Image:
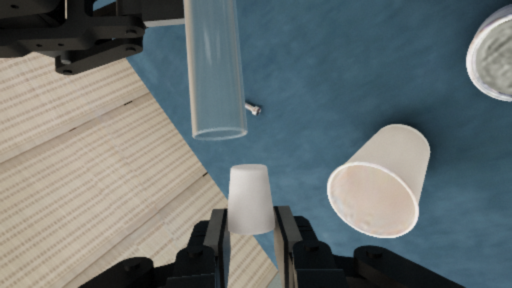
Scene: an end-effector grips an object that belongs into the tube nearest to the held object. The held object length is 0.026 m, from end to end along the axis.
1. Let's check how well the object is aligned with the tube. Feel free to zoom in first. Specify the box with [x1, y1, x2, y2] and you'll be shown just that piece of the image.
[150, 80, 310, 240]
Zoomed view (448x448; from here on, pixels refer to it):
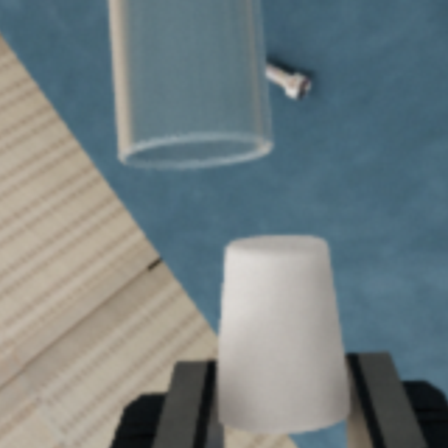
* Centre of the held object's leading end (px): (276, 241)
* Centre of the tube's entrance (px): (197, 155)
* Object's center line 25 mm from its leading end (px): (282, 405)
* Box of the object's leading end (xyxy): [225, 234, 327, 249]
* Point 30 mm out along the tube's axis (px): (214, 379)
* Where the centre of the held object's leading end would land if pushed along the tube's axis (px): (270, 166)
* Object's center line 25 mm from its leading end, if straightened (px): (292, 412)

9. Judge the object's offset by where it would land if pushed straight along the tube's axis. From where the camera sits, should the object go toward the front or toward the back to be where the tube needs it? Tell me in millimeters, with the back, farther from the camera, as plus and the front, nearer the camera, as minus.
-14.6 mm

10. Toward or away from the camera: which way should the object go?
Toward the camera

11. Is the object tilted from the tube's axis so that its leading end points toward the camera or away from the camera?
Toward

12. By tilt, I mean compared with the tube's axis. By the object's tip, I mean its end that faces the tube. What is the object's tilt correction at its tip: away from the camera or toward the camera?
The tip needs 13° away from the camera.
